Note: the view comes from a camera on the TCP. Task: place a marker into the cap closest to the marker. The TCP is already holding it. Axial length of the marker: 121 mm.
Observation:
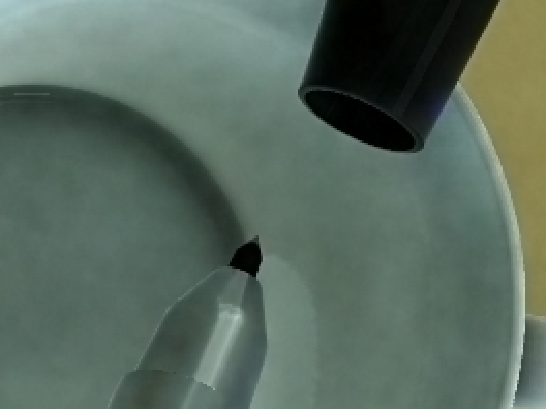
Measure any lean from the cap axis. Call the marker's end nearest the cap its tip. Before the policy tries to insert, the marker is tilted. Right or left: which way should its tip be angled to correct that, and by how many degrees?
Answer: Right, 3 degrees
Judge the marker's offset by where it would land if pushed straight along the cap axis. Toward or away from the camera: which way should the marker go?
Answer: Away from the camera
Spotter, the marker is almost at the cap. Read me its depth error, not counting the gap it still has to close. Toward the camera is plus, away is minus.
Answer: +3.3 mm
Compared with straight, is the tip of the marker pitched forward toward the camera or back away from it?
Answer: The tip is pitched back away from the camera.
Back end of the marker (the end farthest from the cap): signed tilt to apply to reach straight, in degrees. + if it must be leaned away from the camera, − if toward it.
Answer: 22°
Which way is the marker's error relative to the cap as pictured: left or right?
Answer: Left
